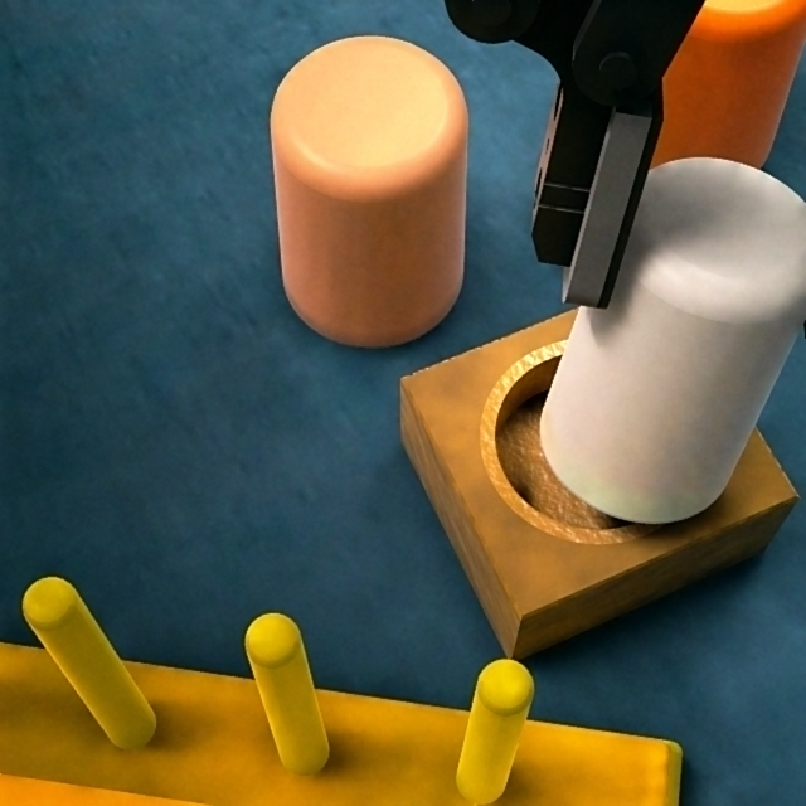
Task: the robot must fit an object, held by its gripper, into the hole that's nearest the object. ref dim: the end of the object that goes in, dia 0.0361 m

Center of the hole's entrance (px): (593, 437)
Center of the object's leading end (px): (635, 441)
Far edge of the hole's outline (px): (619, 355)
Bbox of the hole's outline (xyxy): [494, 351, 690, 529]
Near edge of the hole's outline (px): (565, 524)
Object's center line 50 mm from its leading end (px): (712, 253)
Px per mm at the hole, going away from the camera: 4.8
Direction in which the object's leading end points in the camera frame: [-0.11, 0.61, 0.78]
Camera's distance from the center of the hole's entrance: 26.5 cm
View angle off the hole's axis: 26°
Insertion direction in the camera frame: [0.01, 0.44, 0.90]
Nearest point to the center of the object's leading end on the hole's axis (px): (595, 428)
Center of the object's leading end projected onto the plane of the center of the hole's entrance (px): (632, 451)
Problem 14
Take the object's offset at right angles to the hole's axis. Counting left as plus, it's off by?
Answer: -8 mm
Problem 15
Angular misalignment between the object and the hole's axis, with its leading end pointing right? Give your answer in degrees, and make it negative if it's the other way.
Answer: -2
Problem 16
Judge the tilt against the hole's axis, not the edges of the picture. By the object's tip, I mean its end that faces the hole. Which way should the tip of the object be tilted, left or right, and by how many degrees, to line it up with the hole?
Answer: Right, 2 degrees
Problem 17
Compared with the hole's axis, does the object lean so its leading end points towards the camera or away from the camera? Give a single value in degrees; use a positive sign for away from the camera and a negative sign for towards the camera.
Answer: -13
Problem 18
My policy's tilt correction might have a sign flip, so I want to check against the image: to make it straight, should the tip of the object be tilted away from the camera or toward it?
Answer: The tip should be tilted away from the camera.
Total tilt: 14°
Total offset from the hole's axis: 0.008 m
